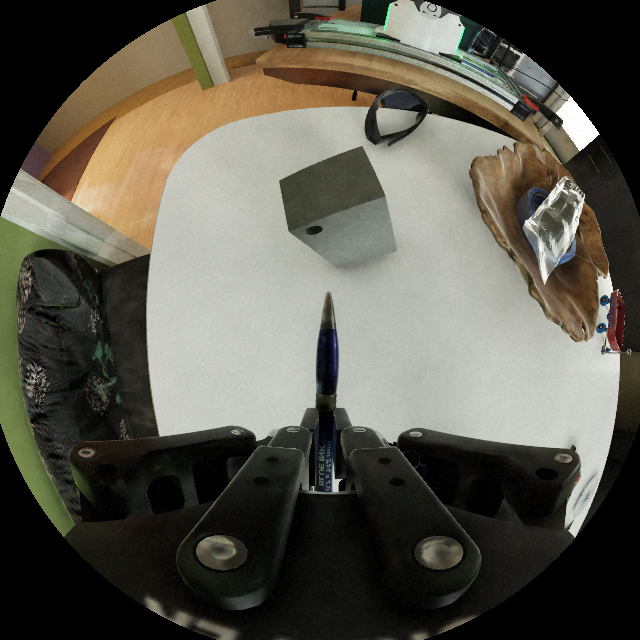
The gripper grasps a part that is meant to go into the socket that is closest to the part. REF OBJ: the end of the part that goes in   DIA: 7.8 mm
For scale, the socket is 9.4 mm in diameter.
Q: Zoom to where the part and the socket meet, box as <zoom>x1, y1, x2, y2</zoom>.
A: <zoom>230, 180, 420, 370</zoom>
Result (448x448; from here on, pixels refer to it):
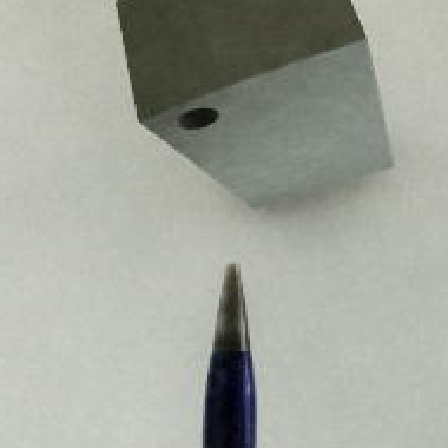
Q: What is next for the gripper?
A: Tilt the part's back end 13° right, pivoting on its leading end. Move the part 6.0 mm to the near side. Then push it straight in.
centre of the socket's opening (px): (198, 119)
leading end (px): (232, 263)
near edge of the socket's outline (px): (195, 109)
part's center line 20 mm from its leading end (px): (231, 356)
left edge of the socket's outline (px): (177, 123)
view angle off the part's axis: 77°
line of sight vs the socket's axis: 61°
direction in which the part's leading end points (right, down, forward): [0.02, -0.99, 0.11]
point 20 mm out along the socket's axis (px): (217, 199)
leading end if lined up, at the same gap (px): (230, 257)
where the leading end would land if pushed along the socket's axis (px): (201, 130)
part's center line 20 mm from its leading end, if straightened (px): (253, 354)
